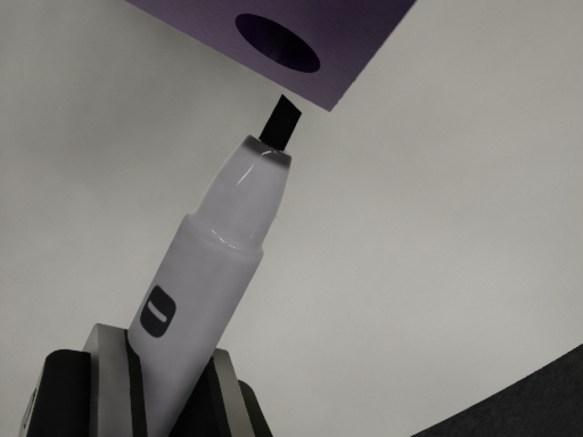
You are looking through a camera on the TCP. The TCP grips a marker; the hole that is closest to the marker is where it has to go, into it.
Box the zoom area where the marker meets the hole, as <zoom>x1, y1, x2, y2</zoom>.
<zoom>120, 0, 480, 360</zoom>
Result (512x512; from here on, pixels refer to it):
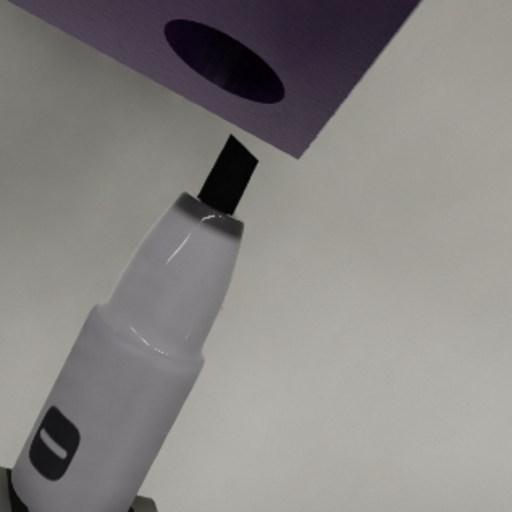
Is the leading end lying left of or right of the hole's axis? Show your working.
Leading end at (247, 142), hole at (224, 64)
Gap along the axis ≈ 7.2 mm
Pushed straight in, it lands at (274, 90)
Its miss has a component of 56.3 px right
Scale that way ≈ 8.36 px/mm
Offset = 56.3 / 8.36 = 6.7 mm
=> Right
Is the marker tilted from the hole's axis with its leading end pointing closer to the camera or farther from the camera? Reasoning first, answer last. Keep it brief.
If it were straight, the marker would be seen about 74° from end-on
It's seen about 90° from end-on
Its rear end leans 90 - 74 = 16° farther from the camera, so its leading end points closer to the camera
=> Closer
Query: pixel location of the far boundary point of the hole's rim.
(216, 85)
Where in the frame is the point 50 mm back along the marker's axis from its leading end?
(76, 478)
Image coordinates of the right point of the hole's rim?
(283, 98)
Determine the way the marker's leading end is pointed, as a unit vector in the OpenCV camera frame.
[0.46, -0.86, -0.21]
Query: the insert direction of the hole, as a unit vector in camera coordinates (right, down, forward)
[0.46, -0.89, 0.06]
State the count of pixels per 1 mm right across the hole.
8.4
